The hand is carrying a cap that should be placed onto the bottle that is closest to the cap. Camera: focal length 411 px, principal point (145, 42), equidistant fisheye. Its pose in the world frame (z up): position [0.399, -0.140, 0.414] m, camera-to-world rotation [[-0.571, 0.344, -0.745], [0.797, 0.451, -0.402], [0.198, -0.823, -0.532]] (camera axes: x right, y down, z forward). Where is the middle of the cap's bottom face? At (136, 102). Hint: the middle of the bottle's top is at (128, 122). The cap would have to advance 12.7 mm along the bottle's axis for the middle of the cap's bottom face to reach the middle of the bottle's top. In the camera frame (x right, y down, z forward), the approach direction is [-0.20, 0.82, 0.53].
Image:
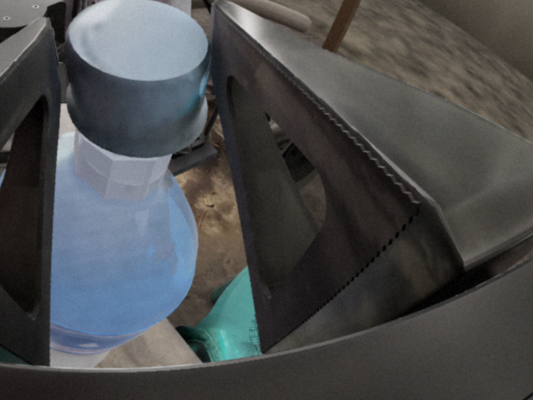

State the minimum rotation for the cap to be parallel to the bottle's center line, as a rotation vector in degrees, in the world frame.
[-2, -8, 0]

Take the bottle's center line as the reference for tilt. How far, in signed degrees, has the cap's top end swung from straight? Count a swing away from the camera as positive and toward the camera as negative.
-6°

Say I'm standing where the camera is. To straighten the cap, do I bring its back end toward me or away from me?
Away

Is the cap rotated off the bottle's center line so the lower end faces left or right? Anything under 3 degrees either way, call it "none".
Right

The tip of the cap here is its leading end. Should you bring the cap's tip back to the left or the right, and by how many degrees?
The left, 5°

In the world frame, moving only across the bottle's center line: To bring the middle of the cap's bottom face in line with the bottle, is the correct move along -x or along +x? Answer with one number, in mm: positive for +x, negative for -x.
-5.0

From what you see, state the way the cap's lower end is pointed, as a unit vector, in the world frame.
[-0.13, 0.04, -0.99]

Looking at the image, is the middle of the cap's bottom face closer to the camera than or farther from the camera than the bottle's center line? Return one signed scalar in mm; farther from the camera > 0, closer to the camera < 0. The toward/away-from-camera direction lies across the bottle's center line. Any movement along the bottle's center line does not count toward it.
-6.0

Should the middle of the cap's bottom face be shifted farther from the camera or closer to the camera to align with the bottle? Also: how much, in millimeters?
6.0 mm farther

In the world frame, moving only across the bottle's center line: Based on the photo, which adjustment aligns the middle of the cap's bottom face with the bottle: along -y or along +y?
-y

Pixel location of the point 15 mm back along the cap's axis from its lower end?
(142, 54)

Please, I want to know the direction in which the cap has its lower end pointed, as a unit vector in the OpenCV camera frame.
[-0.09, 0.79, 0.61]

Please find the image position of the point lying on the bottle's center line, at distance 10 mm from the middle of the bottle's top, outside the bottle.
(135, 95)

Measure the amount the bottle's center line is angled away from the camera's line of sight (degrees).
47

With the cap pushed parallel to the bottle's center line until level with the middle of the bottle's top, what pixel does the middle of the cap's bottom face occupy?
(127, 138)

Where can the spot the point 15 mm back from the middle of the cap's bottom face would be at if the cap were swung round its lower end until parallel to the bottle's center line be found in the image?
(149, 52)
